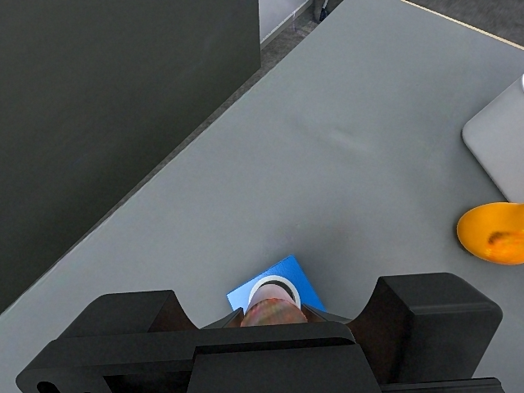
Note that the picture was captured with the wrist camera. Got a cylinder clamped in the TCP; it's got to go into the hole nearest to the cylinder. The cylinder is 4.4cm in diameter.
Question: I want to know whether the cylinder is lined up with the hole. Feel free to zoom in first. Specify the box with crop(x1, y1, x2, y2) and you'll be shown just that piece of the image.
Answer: crop(230, 250, 330, 350)
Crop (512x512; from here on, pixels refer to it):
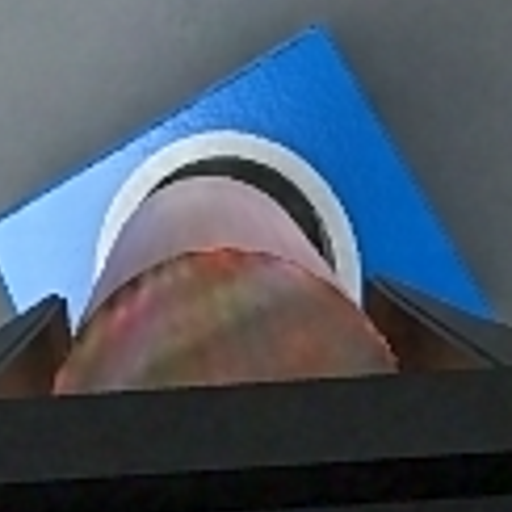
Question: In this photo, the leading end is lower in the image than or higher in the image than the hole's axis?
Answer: lower
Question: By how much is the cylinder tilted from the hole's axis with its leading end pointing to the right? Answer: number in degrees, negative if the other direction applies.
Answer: -1
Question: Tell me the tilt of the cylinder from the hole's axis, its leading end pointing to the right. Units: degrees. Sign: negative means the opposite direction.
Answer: -1
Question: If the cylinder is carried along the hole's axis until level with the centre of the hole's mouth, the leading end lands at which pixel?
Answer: [210, 291]
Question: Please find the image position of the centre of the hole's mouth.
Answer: [227, 274]
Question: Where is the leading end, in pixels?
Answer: [210, 293]
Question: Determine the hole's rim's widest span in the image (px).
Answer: 246
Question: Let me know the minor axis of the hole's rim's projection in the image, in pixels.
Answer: 218
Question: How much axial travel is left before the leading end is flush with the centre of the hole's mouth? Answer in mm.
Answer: Hard to tell when looking along the axis: roughly 0 to 20 mm. A side view would help.
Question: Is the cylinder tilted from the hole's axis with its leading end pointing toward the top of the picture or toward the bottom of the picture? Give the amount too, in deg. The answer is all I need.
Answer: 1° down
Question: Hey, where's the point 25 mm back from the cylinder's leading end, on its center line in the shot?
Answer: [214, 321]
